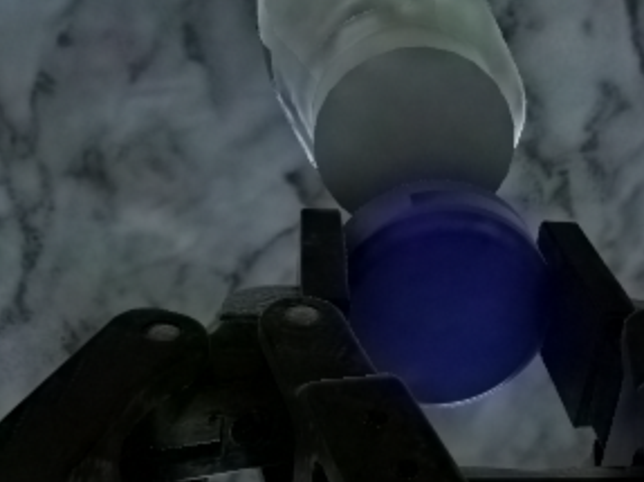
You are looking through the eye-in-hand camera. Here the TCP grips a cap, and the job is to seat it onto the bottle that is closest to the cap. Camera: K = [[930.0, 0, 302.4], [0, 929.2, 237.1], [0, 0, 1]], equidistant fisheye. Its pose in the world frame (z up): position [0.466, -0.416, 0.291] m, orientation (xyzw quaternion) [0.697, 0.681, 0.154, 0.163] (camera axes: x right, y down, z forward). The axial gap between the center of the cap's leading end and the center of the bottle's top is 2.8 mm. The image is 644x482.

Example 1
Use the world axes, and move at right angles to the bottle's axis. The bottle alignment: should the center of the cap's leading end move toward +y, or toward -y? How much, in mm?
-y, 3.5 mm
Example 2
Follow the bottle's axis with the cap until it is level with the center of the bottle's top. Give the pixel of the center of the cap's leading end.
(430, 267)
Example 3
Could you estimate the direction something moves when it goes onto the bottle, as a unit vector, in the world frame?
[0.00, 0.00, -1.00]
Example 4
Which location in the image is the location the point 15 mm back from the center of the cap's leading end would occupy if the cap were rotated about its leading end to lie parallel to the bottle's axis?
(441, 315)
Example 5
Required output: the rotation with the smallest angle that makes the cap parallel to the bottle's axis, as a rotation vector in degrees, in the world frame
[1, 0, 0]
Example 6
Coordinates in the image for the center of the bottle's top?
(415, 143)
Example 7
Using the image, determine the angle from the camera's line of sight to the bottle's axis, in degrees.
21 degrees
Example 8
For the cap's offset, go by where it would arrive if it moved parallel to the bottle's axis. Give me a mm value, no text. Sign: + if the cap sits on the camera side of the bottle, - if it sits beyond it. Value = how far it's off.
-25.1
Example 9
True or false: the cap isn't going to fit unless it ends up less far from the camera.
True
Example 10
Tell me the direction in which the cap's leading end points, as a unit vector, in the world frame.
[0.00, -0.01, -1.00]
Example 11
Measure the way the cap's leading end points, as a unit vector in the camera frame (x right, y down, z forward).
[0.00, -0.44, 0.90]
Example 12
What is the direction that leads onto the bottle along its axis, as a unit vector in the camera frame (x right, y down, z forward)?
[0.01, -0.44, 0.90]
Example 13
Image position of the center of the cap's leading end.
(431, 274)
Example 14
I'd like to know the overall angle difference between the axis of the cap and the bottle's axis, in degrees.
1 degree
